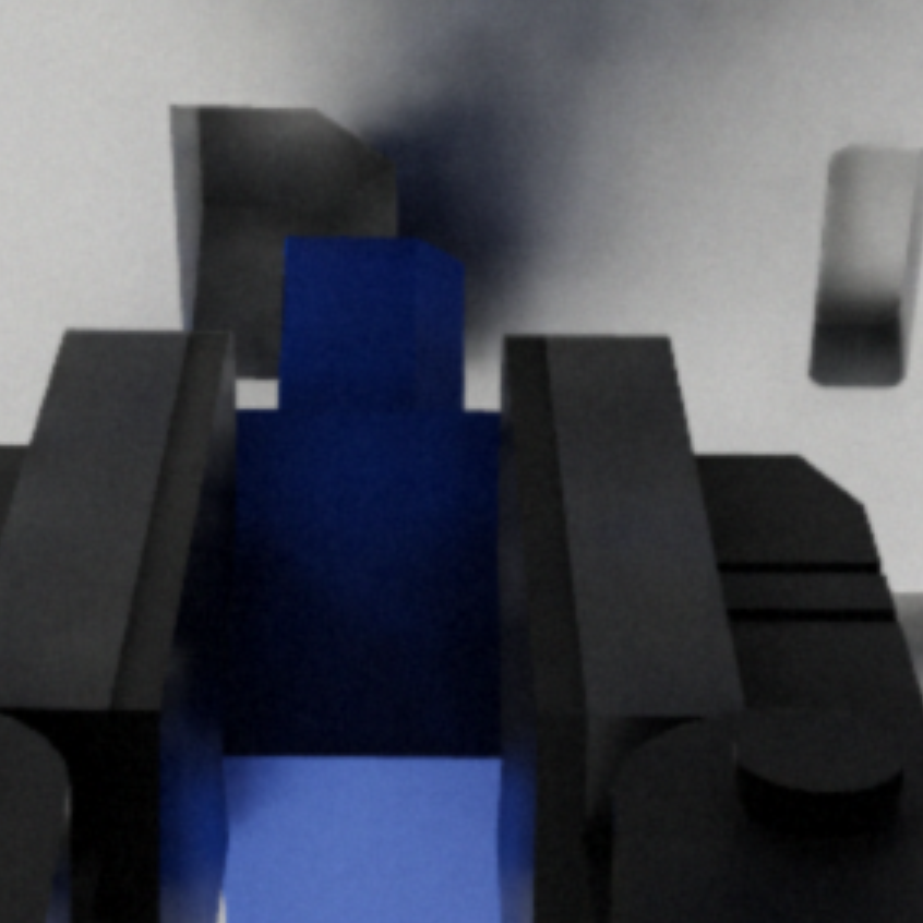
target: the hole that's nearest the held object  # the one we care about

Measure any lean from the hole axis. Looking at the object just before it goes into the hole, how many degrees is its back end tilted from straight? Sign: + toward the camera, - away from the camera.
-8°

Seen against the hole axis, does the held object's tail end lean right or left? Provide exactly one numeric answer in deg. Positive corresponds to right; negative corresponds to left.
1

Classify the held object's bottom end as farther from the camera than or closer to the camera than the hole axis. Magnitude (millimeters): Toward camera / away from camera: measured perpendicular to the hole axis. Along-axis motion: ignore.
Farther, 3 mm

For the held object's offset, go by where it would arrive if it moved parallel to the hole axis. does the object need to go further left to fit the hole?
yes

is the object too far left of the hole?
no
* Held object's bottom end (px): (377, 337)
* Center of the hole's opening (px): (287, 249)
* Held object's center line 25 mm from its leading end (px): (366, 844)
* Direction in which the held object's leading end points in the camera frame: [0.01, -0.75, 0.66]
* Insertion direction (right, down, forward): [0.02, -0.65, 0.76]
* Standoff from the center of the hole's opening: 3 mm
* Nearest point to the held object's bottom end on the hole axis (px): (284, 296)
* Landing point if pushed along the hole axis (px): (379, 291)
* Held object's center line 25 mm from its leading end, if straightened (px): (359, 801)
